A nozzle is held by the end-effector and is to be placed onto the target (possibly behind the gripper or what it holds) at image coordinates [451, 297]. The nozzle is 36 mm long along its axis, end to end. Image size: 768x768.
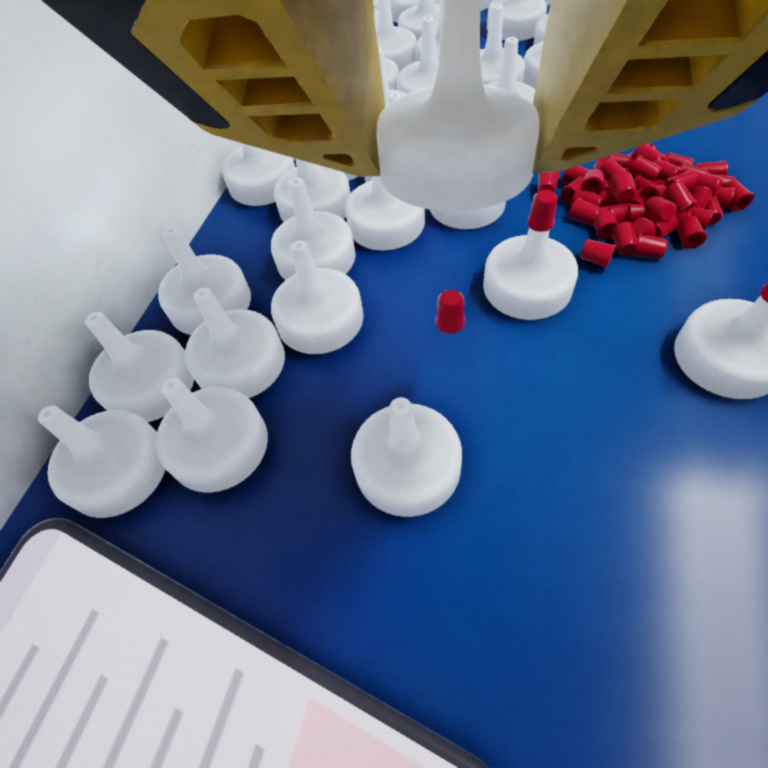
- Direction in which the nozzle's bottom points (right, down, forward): [0.07, 0.65, 0.76]
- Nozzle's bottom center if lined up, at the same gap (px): (454, 174)
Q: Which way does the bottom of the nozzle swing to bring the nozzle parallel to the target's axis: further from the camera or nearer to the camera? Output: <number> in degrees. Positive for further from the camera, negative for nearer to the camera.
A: +8
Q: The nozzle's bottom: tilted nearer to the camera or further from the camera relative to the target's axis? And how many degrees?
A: Nearer, 8°
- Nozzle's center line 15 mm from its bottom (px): (458, 93)
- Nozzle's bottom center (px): (454, 169)
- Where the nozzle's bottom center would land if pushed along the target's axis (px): (451, 293)
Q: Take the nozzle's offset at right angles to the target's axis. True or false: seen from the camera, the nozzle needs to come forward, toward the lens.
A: True
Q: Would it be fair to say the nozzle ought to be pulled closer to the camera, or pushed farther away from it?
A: pulled
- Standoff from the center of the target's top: 37.9 mm
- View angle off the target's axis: 42°
